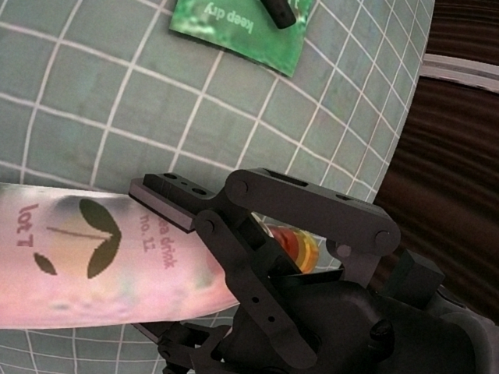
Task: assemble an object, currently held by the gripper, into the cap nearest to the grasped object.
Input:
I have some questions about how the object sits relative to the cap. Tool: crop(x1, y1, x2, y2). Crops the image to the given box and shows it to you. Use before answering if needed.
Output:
crop(110, 80, 390, 360)
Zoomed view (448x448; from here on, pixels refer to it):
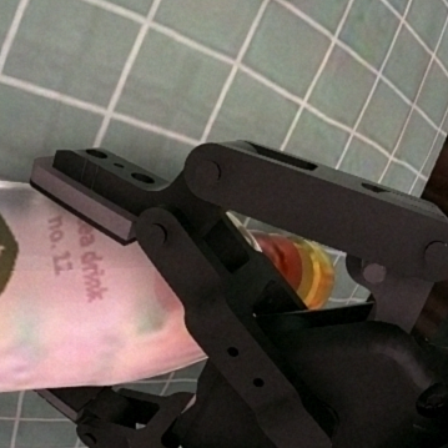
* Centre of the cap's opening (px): (285, 276)
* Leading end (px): (273, 269)
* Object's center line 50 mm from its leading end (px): (193, 278)
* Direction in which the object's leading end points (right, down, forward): [0.71, 0.10, 0.69]
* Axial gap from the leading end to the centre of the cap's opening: 13.4 mm
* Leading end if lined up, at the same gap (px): (268, 273)
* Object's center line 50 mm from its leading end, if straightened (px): (191, 250)
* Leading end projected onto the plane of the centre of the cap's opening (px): (290, 272)
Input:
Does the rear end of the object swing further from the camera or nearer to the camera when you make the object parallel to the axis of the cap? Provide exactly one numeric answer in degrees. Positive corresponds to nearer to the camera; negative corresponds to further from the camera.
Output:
-5
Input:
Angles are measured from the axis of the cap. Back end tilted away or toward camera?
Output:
toward
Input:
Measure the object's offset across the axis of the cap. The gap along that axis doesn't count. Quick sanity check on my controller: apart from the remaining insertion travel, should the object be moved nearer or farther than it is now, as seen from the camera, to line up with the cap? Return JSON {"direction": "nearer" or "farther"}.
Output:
{"direction": "farther"}
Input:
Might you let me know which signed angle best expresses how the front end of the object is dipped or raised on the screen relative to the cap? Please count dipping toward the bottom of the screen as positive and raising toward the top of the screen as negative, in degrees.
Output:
-12°
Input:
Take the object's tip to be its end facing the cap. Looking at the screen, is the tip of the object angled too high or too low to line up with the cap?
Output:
Too high
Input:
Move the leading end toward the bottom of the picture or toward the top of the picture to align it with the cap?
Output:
Down
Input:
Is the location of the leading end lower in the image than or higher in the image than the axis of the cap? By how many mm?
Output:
Higher, 2.6 mm
